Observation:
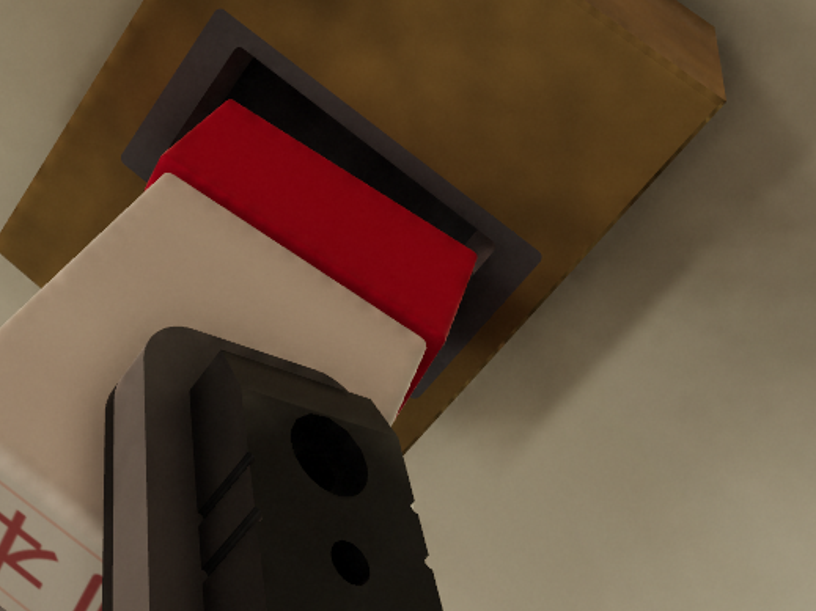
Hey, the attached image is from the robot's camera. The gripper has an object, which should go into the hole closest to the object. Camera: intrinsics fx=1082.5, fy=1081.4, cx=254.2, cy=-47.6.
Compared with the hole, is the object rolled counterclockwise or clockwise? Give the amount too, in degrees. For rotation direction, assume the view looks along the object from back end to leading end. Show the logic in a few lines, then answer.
Across its leading end, its midline runs from (203, 149) to (446, 306)
Matched to the hole, that would run from (210, 137) to (436, 319)
So it's rolled about 7° counterclockwise
Answer: counterclockwise, 7°
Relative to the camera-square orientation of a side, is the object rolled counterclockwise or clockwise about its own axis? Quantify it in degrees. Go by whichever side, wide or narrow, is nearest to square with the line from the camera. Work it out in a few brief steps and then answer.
Across its leading end, its midline runs from (203, 149) to (446, 306)
Square to the camera, that would run from (208, 140) to (439, 316)
So it's rolled about 5° counterclockwise
Answer: counterclockwise, 5°
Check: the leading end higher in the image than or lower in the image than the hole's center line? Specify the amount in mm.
lower, 0.5 mm
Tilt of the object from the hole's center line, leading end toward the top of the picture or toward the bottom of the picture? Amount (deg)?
0°
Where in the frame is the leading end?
(321, 225)
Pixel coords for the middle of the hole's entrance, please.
(317, 204)
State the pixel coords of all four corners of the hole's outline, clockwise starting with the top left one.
(237, 44), (498, 245), (396, 363), (155, 167)
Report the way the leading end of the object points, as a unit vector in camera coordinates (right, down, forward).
[0.36, -0.20, 0.91]
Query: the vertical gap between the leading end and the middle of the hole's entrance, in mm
4.8 mm
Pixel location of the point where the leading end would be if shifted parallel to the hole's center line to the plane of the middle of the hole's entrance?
(331, 210)
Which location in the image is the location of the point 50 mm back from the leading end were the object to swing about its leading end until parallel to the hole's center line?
(154, 472)
